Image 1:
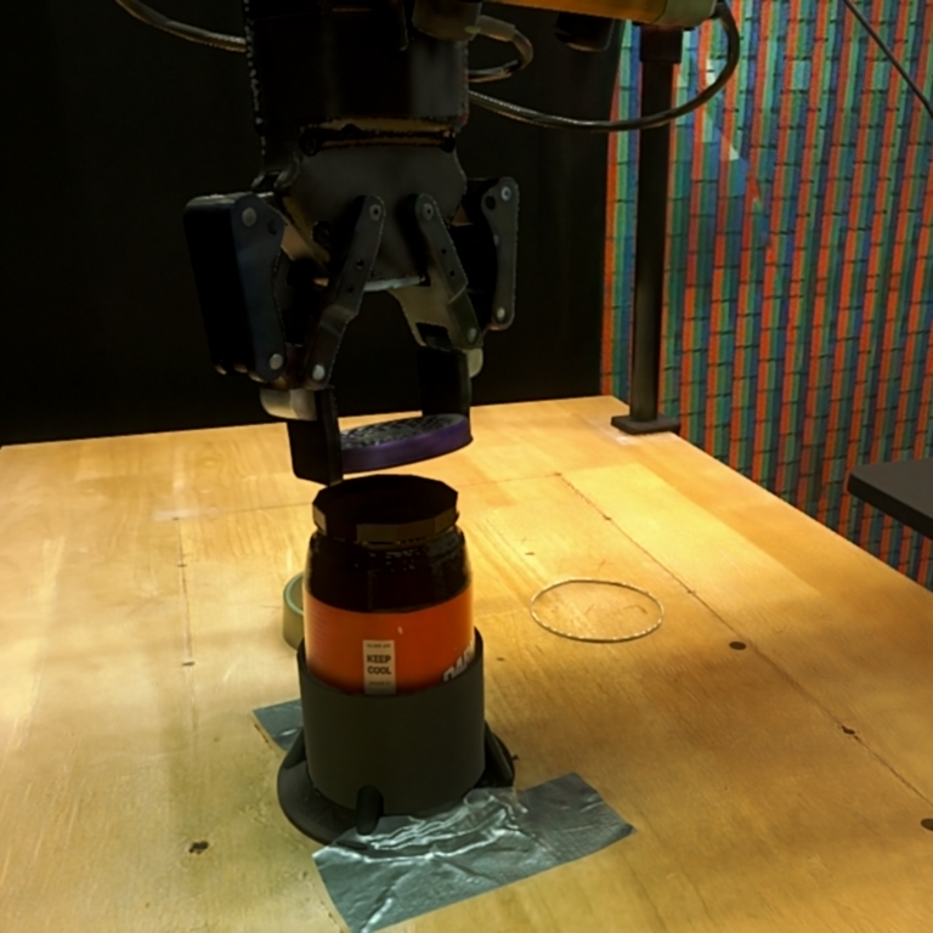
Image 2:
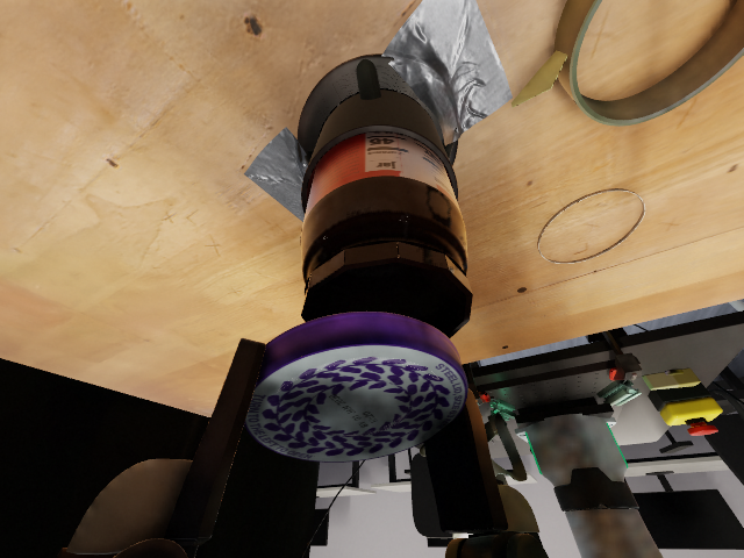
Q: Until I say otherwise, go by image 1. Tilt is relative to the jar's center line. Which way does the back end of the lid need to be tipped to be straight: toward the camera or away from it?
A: The back end needs to be tipped toward the camera.
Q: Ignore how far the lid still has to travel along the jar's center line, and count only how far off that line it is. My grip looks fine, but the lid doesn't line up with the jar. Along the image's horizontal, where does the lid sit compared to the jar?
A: To the right of it.
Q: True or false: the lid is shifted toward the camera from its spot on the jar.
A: True
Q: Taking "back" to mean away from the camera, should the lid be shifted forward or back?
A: back
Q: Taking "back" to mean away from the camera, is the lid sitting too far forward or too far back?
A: too far forward
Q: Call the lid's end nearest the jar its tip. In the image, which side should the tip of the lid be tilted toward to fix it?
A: Left
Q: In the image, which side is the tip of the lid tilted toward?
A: Right
